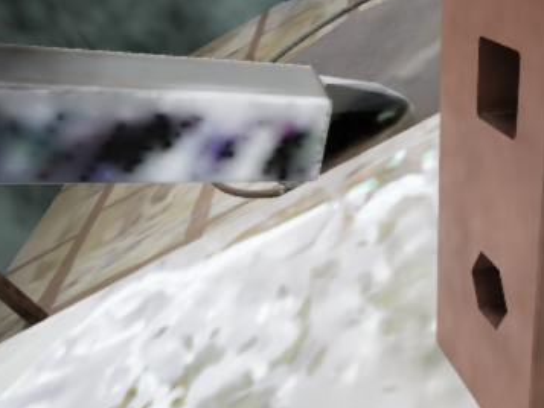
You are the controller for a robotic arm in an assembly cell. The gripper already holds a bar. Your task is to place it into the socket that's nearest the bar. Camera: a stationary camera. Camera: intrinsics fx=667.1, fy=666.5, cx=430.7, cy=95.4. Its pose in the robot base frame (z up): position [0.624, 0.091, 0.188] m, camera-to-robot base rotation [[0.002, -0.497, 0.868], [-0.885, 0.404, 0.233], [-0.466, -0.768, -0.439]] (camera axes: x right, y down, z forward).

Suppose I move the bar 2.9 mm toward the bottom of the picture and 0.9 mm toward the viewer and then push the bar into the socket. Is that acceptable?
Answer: Not yet. That move goes the wrong way. Tilt the bar's back end 8 degrees toward the bottom of the picture and 3 degrees away from the viewer, pivoting on its leading end. Twist it 10 degrees anticlockwise, as seen from its back end. Move the bar 2.9 mm toward the top of the picture and 0.9 mm toward the viewer. Then slide it straight in.
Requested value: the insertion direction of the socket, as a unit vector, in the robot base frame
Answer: [0.37, -0.77, -0.52]
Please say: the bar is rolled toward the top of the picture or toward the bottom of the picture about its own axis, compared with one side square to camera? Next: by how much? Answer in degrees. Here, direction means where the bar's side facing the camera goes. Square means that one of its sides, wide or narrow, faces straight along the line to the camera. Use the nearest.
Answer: down, 27 degrees
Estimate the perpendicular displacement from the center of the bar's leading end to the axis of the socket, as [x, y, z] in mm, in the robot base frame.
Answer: [0.7, -1.4, 2.6]
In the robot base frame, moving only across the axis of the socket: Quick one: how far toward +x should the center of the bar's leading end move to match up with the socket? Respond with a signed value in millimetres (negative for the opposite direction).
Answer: 0.7
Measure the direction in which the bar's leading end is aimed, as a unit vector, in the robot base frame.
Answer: [0.34, -0.69, -0.64]
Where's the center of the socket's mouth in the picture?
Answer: (496, 86)
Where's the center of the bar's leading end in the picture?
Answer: (317, 122)
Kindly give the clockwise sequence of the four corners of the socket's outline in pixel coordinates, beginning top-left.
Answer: (479, 35), (520, 52), (516, 142), (476, 116)
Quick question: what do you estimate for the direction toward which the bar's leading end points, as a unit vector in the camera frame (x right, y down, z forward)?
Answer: [0.91, 0.04, 0.42]
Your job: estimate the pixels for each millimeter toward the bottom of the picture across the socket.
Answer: 5.3
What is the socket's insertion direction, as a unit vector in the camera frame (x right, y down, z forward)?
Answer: [0.92, -0.10, 0.37]
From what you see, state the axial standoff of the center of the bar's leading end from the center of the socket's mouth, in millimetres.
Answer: 34.2 mm
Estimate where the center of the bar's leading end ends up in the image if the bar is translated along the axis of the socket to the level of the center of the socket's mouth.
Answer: (496, 102)
